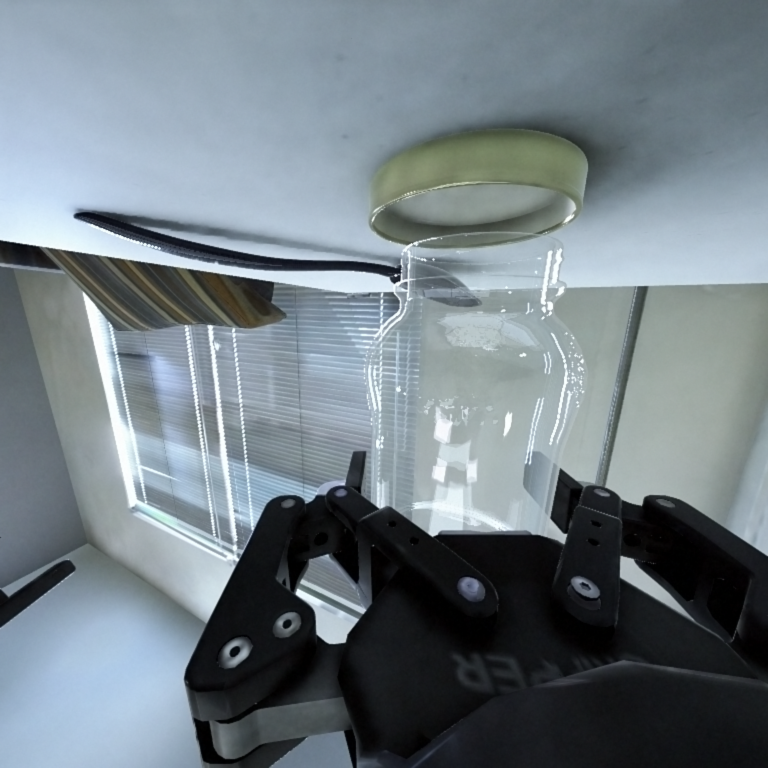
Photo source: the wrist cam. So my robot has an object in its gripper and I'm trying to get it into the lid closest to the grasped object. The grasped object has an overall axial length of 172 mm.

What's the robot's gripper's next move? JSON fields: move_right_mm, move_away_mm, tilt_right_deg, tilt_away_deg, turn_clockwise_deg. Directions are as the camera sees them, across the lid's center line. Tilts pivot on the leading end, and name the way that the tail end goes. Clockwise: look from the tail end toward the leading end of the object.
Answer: {"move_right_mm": -4.8, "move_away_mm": -16.1, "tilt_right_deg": 0, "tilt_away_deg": -1, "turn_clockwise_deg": 0}
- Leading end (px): [476, 251]
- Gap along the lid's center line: 4.6 mm
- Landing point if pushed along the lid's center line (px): [478, 238]
